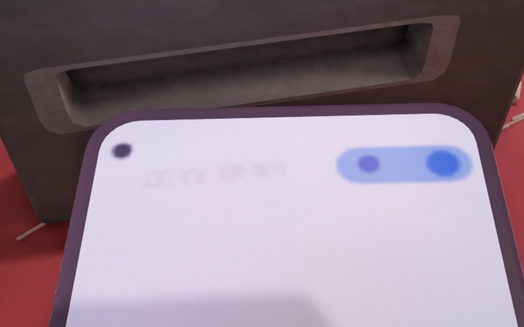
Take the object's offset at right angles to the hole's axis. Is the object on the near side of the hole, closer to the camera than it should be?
No
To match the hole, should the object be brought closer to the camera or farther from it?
Closer
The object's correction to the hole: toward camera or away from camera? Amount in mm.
Toward camera, 1 mm.
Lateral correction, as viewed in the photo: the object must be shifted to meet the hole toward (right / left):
Left
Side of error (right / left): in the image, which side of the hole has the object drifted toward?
Right
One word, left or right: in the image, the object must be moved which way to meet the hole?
left
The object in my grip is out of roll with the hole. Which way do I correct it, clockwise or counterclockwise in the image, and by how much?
Clockwise, by 2°.
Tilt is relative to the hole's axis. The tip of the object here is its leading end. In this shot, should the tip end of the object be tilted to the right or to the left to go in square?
It should be tilted to the left.
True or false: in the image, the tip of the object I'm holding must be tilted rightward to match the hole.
False
